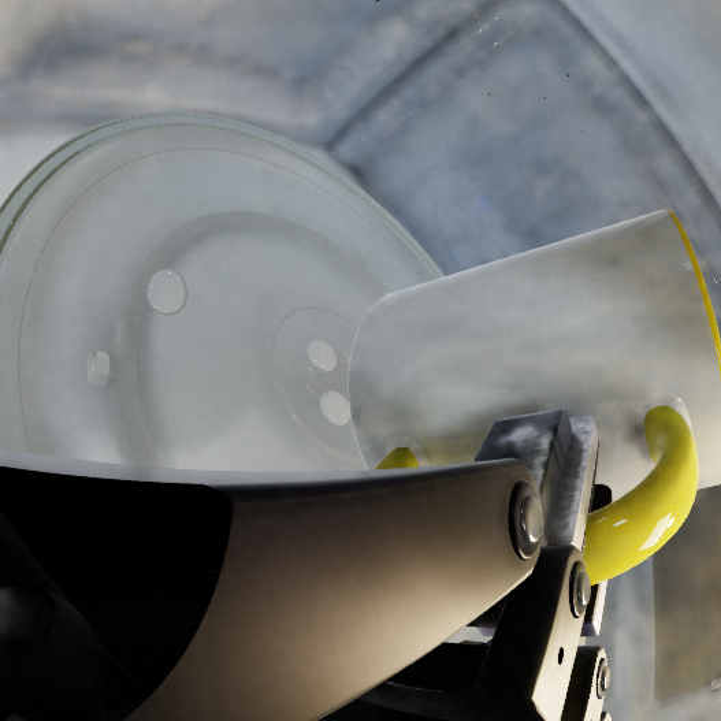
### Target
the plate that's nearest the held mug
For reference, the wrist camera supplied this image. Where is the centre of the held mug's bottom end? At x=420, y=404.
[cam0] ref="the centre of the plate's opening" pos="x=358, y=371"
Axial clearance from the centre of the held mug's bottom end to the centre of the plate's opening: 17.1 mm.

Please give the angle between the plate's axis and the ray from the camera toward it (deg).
53.0°

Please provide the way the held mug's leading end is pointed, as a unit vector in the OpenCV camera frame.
[-0.86, 0.26, 0.43]

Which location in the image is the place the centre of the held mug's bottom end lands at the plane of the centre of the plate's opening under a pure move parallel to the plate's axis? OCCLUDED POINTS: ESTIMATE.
x=386, y=422

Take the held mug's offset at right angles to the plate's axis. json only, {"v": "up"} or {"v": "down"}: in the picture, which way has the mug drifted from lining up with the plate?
{"v": "down"}

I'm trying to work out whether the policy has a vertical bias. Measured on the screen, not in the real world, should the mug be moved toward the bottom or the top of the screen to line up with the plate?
Top

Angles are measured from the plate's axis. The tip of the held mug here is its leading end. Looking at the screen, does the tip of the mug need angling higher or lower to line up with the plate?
Lower

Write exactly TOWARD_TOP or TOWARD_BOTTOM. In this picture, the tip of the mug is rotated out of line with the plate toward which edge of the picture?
TOWARD_TOP
